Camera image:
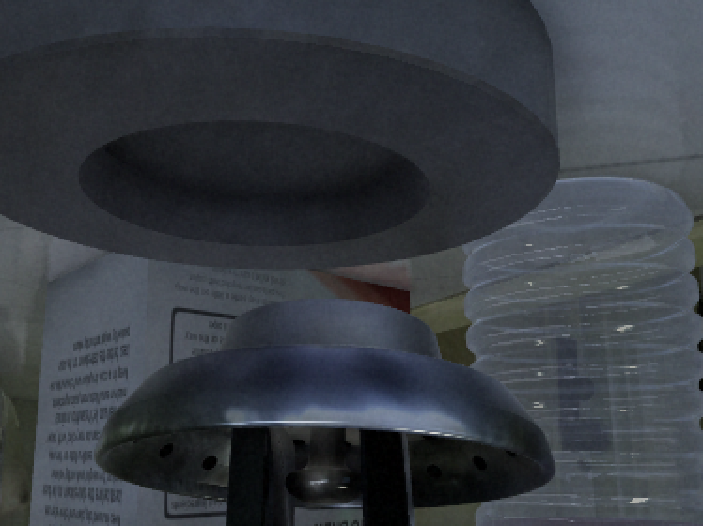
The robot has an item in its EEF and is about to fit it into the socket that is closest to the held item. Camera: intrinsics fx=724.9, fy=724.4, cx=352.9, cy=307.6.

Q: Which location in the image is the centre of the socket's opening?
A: (259, 197)
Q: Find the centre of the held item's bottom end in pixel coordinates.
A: (331, 339)
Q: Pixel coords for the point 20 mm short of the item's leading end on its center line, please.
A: (327, 442)
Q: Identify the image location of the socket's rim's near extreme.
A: (250, 120)
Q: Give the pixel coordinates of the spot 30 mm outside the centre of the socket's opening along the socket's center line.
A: (256, 336)
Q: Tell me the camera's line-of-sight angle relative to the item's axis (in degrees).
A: 69.4
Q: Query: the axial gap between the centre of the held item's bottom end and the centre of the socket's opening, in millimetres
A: 32.3
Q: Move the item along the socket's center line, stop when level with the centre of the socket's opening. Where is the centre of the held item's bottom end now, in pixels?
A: (331, 180)
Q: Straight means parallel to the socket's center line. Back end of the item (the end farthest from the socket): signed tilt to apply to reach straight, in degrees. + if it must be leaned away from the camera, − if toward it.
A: 11.3°
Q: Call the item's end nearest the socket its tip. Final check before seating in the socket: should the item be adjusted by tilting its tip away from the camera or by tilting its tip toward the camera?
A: It should be adjusted by tilting its tip 11.3° toward the camera.
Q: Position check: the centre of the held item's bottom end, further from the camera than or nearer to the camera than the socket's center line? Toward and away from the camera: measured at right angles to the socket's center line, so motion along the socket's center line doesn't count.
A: Nearer
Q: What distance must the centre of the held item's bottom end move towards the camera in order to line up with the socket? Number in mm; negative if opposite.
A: -11.0
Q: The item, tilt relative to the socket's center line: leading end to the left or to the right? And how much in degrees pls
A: 2.7° right
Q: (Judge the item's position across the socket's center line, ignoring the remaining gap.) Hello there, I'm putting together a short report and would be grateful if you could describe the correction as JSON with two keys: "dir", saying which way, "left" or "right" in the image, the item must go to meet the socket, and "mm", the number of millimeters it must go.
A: {"dir": "left", "mm": 14.8}
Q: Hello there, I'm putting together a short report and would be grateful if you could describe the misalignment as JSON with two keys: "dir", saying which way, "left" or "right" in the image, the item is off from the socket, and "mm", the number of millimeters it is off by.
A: {"dir": "right", "mm": 14.8}
